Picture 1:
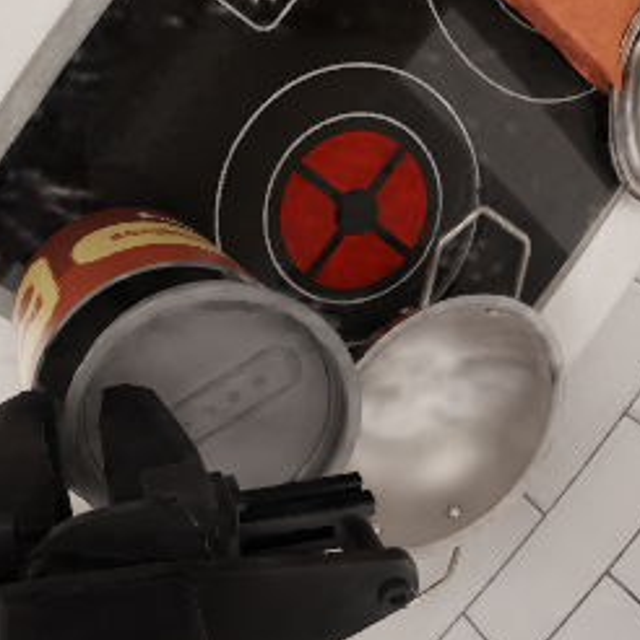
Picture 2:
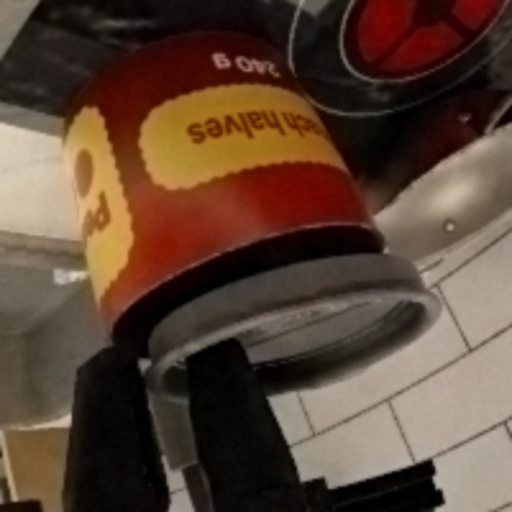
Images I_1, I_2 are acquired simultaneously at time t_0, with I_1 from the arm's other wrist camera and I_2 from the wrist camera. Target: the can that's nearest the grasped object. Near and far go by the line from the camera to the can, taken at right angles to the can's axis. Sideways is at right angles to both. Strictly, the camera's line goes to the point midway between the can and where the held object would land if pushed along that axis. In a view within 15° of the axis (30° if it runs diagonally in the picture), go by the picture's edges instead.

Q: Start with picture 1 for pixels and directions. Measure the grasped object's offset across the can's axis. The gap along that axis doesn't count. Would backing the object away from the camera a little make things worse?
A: Yes
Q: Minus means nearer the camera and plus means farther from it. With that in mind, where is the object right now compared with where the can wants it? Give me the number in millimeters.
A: +4 mm
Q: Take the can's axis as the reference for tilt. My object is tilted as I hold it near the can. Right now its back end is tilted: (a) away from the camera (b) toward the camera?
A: b
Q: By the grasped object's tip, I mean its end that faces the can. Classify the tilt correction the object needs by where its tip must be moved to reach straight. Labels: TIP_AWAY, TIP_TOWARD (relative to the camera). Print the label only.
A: TIP_TOWARD
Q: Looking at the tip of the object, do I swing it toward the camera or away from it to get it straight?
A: Toward
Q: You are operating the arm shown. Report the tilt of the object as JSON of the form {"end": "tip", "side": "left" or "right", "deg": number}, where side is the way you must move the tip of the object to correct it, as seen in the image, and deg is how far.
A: {"end": "tip", "side": "left", "deg": 6.3}
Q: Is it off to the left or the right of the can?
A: right
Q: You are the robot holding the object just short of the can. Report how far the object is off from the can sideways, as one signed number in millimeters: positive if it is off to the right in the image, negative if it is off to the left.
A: +5 mm
